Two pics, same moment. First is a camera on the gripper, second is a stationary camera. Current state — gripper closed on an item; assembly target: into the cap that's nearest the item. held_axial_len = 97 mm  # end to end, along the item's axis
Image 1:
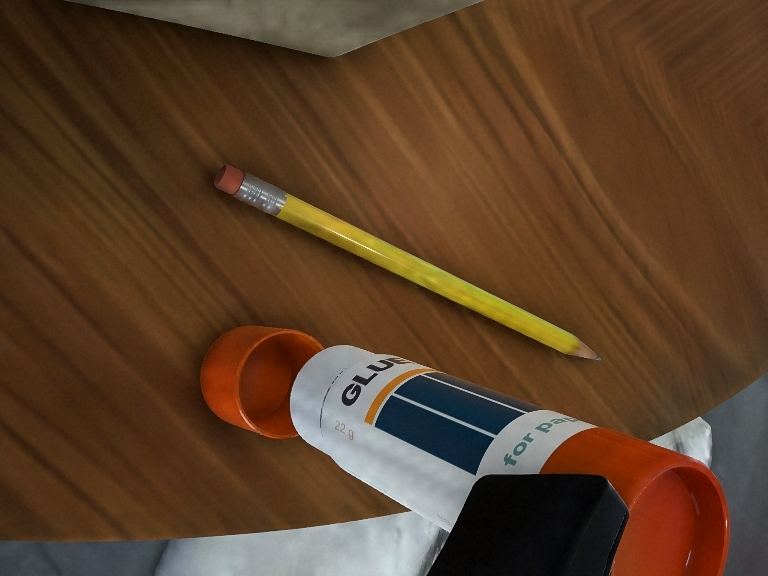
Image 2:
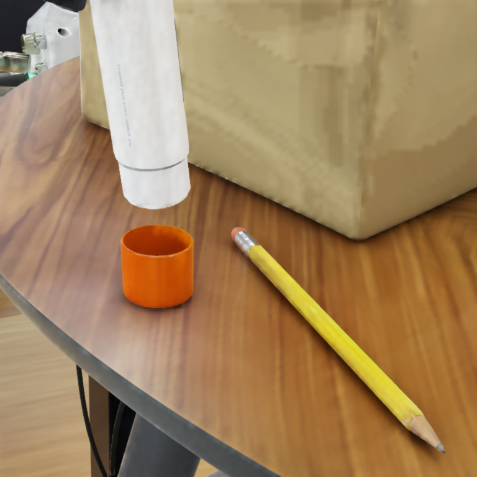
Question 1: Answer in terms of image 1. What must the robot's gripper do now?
Swing the item's rear end 6° up in the image, pivoting on its leading end. Shift the item 0.002 m toward the camera. Then guide it straight in.
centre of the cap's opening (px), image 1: (286, 383)
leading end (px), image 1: (332, 394)
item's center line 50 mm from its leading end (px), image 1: (464, 449)
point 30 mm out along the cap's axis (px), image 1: (349, 396)
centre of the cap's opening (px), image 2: (157, 240)
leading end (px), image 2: (157, 196)
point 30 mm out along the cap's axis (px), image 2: (155, 167)
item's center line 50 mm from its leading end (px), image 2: (142, 67)
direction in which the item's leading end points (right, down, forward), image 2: [0.06, 0.85, 0.52]
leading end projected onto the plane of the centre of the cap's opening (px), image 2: (158, 243)
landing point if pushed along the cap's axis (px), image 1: (292, 386)
